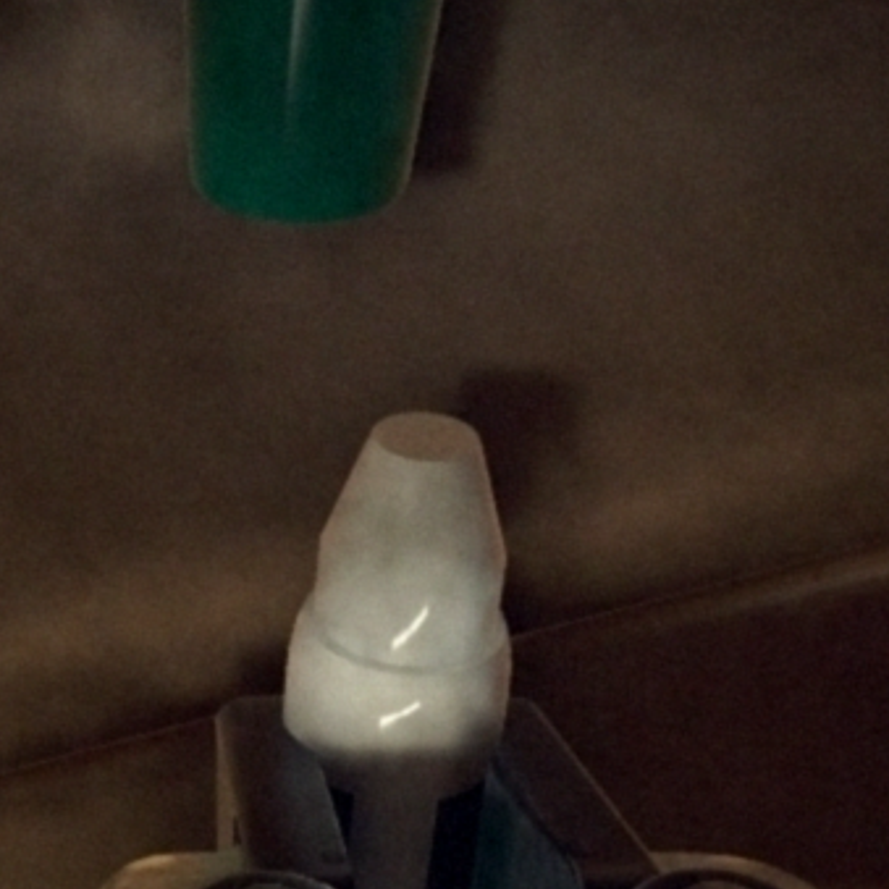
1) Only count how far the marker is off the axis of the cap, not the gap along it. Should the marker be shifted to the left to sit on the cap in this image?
Yes
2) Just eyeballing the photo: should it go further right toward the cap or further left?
It should go further left.
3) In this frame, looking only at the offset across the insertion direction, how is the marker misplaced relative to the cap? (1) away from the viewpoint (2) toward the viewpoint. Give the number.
2
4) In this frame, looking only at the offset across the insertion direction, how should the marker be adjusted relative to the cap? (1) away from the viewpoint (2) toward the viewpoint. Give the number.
1
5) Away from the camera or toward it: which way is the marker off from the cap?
toward
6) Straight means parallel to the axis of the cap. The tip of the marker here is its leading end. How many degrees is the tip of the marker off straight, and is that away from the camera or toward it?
3°, away from the camera
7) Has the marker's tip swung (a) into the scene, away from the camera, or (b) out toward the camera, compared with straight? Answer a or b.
a
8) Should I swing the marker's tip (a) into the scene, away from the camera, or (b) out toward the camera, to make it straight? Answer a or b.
b
